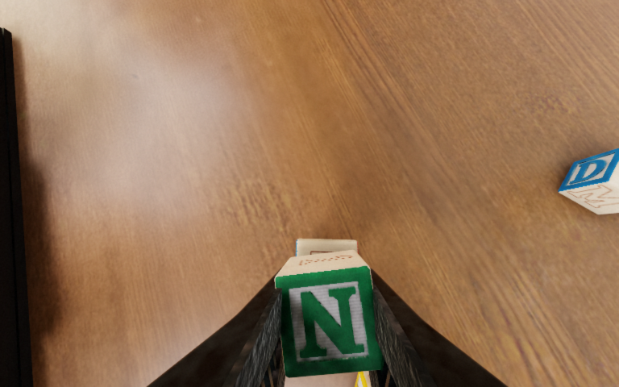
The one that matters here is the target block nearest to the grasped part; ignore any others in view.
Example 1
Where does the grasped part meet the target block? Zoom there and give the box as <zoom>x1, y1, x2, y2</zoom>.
<zoom>250, 180, 440, 370</zoom>
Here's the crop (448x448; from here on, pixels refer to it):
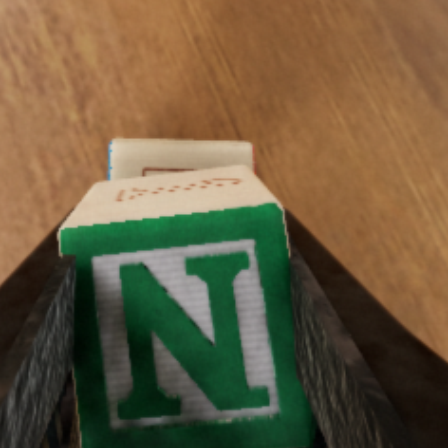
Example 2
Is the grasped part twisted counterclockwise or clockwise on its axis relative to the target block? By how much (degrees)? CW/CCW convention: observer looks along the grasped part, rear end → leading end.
Counterclockwise, 8 deg
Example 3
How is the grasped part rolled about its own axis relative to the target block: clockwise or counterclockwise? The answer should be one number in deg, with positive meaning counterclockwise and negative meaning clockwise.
8
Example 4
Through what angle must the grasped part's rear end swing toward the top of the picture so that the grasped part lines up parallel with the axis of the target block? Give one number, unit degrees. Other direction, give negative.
7
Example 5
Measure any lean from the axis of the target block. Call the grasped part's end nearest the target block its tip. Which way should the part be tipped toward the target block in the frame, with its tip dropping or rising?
dropping
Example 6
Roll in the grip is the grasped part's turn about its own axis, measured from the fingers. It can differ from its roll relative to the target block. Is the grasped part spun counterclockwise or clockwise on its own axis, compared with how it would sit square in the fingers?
Counterclockwise
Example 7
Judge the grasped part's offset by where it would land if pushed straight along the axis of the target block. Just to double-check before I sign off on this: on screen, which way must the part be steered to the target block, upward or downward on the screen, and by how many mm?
Upward, 5.8 mm
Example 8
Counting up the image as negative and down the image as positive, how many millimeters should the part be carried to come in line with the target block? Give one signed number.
-5.8 mm
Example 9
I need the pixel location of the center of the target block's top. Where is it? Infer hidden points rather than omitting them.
(180, 217)
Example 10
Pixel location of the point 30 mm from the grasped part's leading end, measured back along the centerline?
(183, 334)
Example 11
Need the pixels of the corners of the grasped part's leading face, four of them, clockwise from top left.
(91, 181), (249, 162), (274, 330), (111, 346)
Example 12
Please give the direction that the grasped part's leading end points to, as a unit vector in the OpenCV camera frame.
[0.07, 0.10, 0.99]
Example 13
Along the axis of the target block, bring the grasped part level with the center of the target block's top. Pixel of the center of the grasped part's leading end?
(180, 248)
